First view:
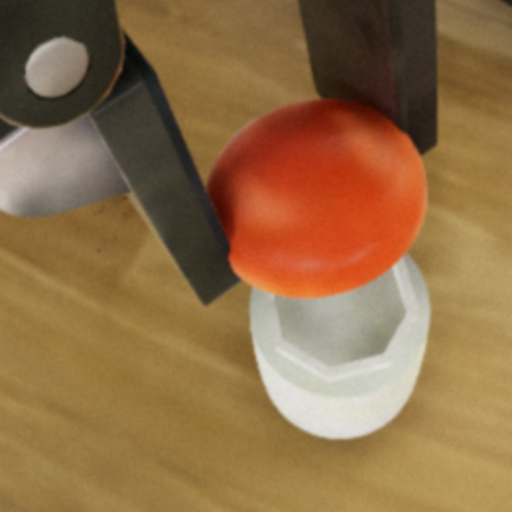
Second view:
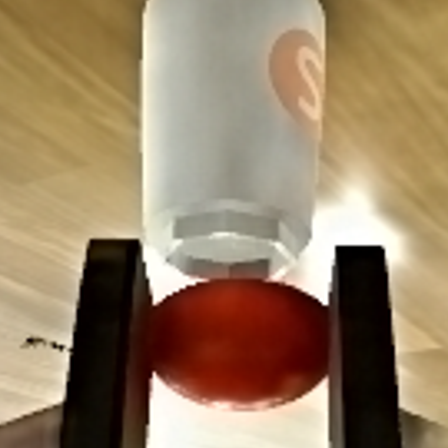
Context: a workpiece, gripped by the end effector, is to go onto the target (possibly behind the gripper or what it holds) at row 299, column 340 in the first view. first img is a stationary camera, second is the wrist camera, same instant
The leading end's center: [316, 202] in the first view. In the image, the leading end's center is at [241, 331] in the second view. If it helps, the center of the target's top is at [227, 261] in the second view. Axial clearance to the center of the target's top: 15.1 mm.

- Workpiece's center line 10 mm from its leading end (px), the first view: [303, 152]
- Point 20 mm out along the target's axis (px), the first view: [341, 250]
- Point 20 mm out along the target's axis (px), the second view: [224, 376]
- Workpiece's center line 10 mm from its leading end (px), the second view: [240, 389]
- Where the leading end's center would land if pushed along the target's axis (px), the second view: [243, 240]
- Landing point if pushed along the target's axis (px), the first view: [319, 244]

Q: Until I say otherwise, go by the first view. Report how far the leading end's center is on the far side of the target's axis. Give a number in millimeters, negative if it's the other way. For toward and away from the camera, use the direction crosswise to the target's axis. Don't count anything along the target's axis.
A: 8.8

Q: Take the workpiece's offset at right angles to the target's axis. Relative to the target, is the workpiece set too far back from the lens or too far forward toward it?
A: Too far back from the lens, 8.8 mm.

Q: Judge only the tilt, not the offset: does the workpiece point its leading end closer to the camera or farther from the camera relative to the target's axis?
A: Closer

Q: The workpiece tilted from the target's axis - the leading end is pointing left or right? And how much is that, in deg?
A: Right, 8°

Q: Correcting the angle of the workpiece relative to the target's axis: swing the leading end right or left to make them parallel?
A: Left

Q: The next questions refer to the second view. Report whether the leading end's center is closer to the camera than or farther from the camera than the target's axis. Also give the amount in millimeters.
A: Closer, 9.0 mm
